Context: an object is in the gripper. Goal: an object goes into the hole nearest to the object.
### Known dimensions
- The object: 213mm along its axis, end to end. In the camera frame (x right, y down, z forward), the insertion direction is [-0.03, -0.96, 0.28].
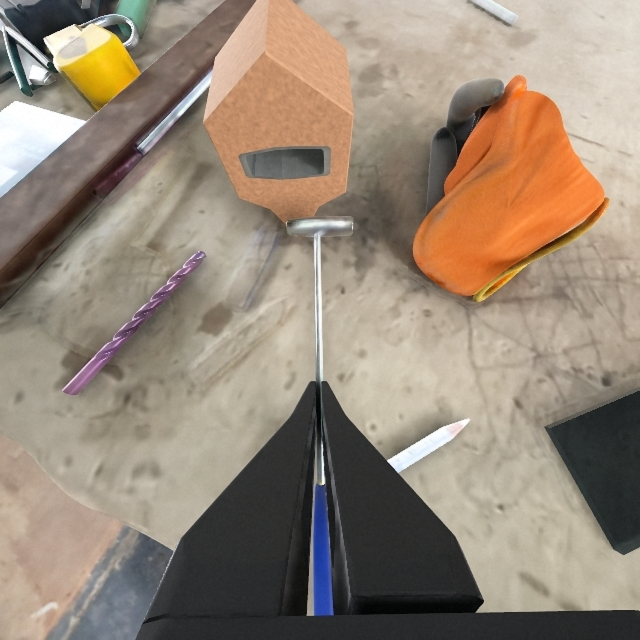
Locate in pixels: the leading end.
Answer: (319, 217)

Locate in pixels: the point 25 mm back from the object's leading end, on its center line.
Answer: (320, 258)

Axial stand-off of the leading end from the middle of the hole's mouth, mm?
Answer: 24.0 mm

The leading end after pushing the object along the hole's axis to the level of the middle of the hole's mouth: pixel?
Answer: (318, 186)

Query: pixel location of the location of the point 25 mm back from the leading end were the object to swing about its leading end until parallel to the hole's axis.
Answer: (321, 254)

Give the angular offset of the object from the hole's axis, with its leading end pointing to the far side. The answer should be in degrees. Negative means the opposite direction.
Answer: -9

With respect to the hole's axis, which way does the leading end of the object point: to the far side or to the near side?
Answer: Near side

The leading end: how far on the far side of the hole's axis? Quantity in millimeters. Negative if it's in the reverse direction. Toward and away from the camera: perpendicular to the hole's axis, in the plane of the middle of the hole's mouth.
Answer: 12.5
